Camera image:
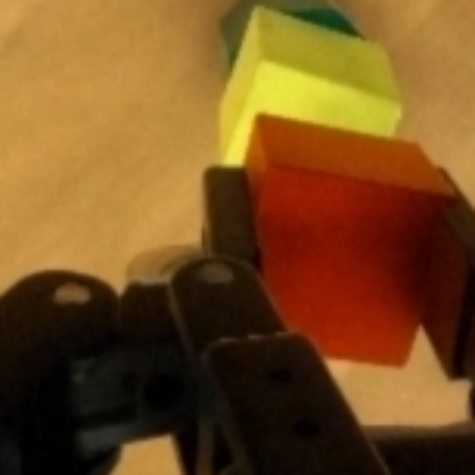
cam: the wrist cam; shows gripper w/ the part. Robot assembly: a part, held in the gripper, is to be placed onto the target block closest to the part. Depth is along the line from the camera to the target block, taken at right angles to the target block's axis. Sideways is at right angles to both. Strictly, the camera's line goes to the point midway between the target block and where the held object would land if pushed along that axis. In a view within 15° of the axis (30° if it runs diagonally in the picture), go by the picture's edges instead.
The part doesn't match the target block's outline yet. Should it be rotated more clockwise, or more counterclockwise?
It should be rotated more clockwise.
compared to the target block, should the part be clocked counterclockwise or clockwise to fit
clockwise
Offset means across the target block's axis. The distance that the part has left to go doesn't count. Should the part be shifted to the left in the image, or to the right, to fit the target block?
It should be shifted to the right.
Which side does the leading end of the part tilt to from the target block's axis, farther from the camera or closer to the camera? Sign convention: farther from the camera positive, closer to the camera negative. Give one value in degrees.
+1
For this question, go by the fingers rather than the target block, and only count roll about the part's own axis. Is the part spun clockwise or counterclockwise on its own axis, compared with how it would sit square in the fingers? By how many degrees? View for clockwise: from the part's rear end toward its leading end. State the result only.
Clockwise, 12 degrees
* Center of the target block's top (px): (312, 140)
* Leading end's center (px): (318, 205)
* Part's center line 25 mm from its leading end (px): (343, 265)
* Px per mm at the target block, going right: 4.6
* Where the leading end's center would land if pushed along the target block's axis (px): (294, 146)
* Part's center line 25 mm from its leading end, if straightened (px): (343, 268)
